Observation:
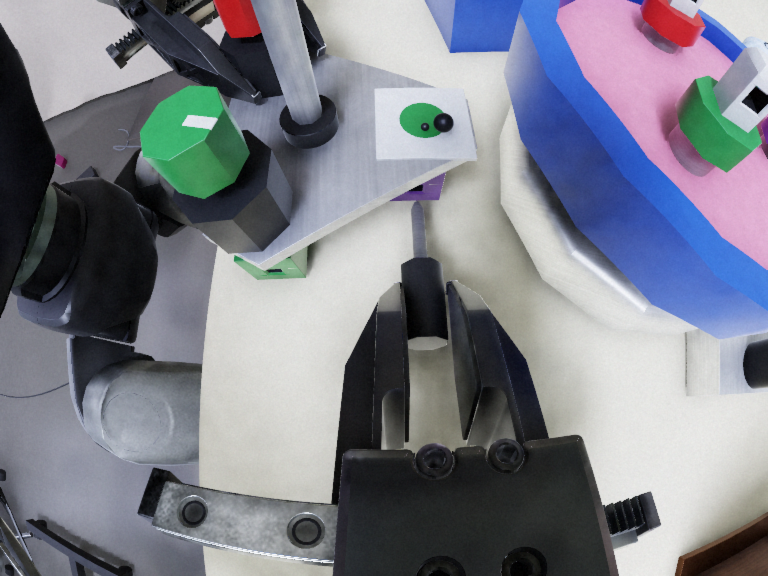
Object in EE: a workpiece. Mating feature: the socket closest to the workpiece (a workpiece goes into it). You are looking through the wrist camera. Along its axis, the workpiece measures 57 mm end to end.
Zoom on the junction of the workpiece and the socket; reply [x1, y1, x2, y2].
[350, 150, 500, 300]
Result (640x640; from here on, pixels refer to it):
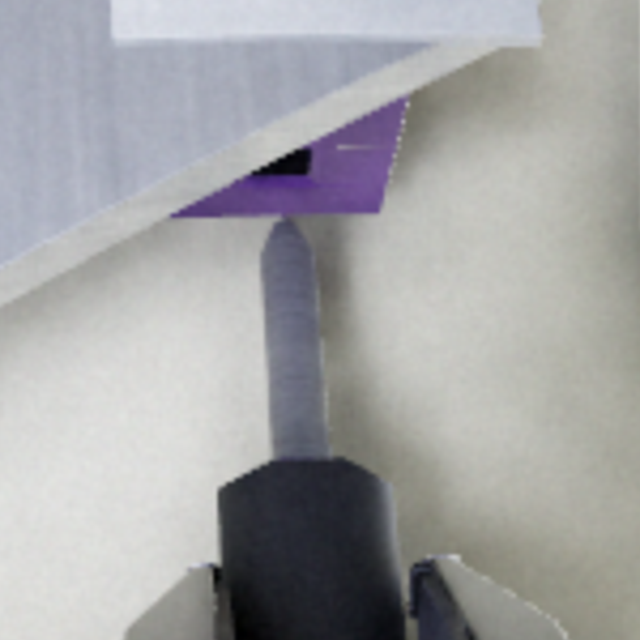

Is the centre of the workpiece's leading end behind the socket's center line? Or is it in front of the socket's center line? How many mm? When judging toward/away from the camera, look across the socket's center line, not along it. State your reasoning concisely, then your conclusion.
Leading end at (284, 223), socket at (279, 166)
Gap along the axis ≈ 8.4 mm
Pushed straight in, it lands at (279, 145)
Its miss has a component of 21.1 px toward the viewer
Scale that way ≈ 5.25 px/mm
Offset = 21.1 / 5.25 = 4.0 mm
Answer: In front, 4.0 mm

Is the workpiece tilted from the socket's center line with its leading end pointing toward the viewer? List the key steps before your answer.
If it were straight, the workpiece would be seen about 62° from end-on
It's seen about 50° from end-on
Its tail end leans 62 - 50 = 12° toward the viewer, so its leading end points away from the viewer
Answer: No
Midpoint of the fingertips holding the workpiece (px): (308, 627)
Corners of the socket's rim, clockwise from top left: (248, 150), (313, 149), (310, 181), (247, 183)
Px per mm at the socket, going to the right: 10.4
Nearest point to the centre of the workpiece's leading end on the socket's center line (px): (284, 243)
